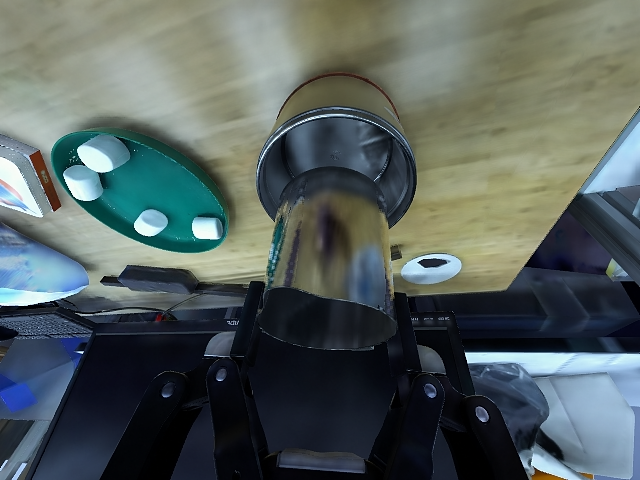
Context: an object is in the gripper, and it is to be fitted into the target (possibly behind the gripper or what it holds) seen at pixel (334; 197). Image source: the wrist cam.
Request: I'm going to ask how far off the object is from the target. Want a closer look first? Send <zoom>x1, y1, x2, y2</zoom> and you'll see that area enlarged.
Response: <zoom>190, 0, 570, 380</zoom>
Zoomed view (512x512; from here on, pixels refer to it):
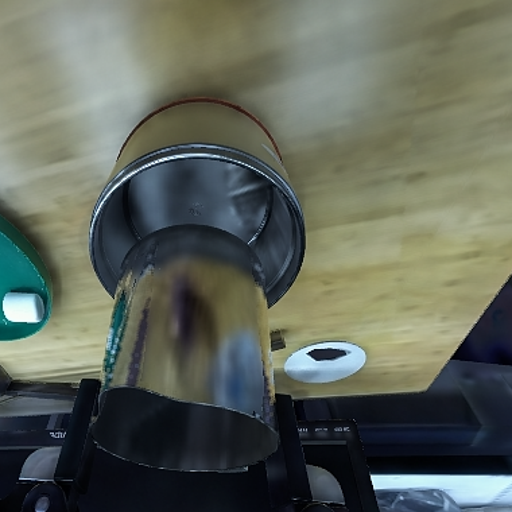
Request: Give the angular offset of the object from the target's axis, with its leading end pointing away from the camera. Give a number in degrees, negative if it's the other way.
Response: 1
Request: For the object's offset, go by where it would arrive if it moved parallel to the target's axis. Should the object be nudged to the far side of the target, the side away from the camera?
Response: No
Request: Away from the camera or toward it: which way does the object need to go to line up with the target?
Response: toward
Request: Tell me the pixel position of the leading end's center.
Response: x=190, y=288
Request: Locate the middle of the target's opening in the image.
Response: x=194, y=266
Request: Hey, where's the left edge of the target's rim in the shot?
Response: x=94, y=262
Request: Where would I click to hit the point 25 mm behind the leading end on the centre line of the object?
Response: x=188, y=321
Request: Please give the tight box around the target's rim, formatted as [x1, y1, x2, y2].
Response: [93, 158, 300, 329]
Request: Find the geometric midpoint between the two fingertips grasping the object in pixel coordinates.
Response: x=185, y=380
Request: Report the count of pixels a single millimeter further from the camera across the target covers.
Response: 1.5
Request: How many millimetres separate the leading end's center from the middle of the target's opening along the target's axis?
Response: 6 mm
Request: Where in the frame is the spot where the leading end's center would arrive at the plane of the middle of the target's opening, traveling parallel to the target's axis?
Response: x=190, y=281
